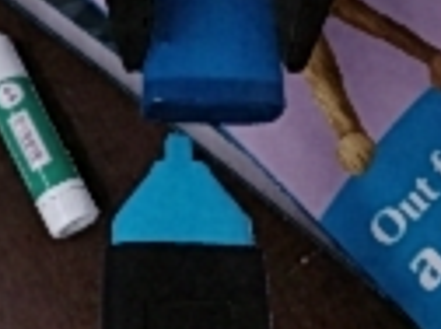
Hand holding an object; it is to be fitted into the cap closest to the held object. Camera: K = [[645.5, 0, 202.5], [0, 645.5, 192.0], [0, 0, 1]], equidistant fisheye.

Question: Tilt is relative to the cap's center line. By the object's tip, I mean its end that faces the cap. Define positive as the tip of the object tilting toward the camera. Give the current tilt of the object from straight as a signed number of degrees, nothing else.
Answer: -18
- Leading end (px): [178, 134]
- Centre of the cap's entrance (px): [213, 112]
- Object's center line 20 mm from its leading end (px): [181, 230]
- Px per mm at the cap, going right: 5.3
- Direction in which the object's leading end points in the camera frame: [-0.05, -0.86, 0.50]
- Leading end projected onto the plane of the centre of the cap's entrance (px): [178, 114]
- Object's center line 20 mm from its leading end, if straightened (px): [181, 241]
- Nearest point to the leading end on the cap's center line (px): [214, 133]
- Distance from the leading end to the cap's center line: 7 mm
